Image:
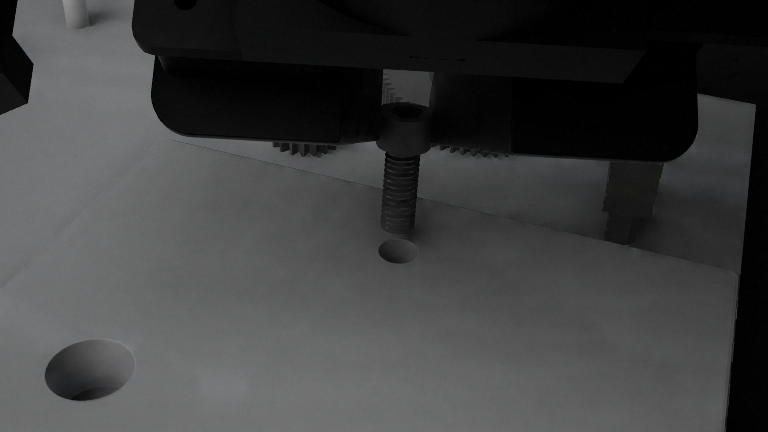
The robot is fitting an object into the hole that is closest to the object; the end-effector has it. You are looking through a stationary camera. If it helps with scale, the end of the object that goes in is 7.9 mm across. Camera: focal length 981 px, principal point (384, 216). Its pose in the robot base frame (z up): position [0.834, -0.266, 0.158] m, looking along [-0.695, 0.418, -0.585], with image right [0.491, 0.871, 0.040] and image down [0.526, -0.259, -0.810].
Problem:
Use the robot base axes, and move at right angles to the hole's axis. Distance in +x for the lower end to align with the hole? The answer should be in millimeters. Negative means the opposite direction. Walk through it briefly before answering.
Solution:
Move right ≈ 0.6 mm, along [0.53, 0.85, 0.00]
Move away from the camera ≈ -3.4 mm, along [-0.85, 0.53, 0.00]
x: 0.6 × 0.53 + -3.4 × -0.85 = 3.2 mm
Answer: 3.2
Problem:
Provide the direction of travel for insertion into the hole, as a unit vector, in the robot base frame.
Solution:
[0.00, 0.00, -1.00]
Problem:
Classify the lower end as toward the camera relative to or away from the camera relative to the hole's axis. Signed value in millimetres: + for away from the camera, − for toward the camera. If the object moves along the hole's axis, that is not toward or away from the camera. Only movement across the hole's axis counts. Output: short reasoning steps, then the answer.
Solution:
Lower end at (397, 226), hole at (398, 250)
Gap along the axis ≈ 4.5 mm
Pushed straight in, it lands at (396, 241)
Its miss has a component of 8.9 px away from the camera
Scale that way ≈ 2.63 px/mm
Offset = 8.9 / 2.63 = 3.4 mm
Answer: 3.4
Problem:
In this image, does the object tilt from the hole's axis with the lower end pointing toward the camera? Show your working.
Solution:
If it were straight, the object would be seen about 54° from end-on
It's seen about 62° from end-on
Its top leans 62 - 54 = 8° away from the camera, so its lower end points toward the camera
Answer: Yes
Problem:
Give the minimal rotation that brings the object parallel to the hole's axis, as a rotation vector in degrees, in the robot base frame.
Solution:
[5, 7, 0]
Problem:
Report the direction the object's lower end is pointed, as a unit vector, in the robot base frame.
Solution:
[0.12, -0.10, -0.99]
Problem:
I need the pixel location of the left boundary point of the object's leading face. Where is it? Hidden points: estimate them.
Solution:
(379, 224)
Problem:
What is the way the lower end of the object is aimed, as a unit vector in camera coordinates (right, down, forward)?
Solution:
[-0.06, 0.89, 0.46]
